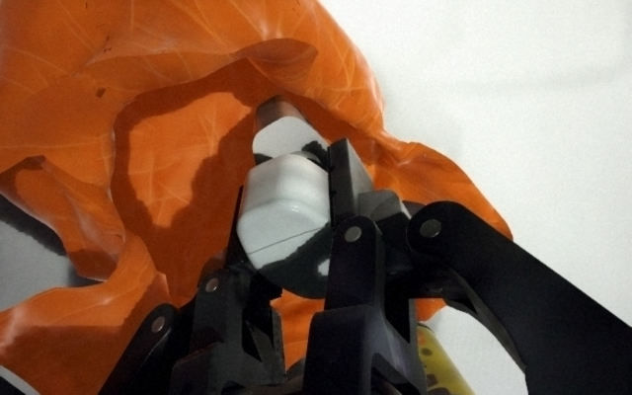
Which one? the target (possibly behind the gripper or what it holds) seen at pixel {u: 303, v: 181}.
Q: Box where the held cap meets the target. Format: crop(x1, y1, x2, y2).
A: crop(190, 110, 420, 340)
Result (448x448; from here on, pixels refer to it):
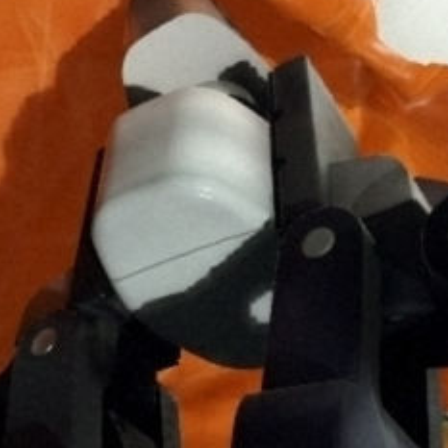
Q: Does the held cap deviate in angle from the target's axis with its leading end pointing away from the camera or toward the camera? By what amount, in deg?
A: 21 degrees toward
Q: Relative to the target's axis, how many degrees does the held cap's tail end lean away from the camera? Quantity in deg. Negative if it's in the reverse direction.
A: 21
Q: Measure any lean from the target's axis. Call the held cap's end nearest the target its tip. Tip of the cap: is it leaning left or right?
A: Right.
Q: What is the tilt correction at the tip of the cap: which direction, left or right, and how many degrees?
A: Left, 13°
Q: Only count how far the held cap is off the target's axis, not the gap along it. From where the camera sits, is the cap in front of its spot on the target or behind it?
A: behind
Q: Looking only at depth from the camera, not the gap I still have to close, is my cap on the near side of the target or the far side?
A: It's on the far side.
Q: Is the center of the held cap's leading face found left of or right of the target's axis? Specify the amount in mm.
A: 3 mm left
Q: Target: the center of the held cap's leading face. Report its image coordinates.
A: (222, 192)
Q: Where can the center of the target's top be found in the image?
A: (221, 139)
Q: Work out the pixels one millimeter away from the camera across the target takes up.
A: 5.0
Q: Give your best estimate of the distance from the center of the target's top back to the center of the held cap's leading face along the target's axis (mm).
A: 18
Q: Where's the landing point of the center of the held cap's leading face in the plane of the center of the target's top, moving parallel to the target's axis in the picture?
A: (212, 158)
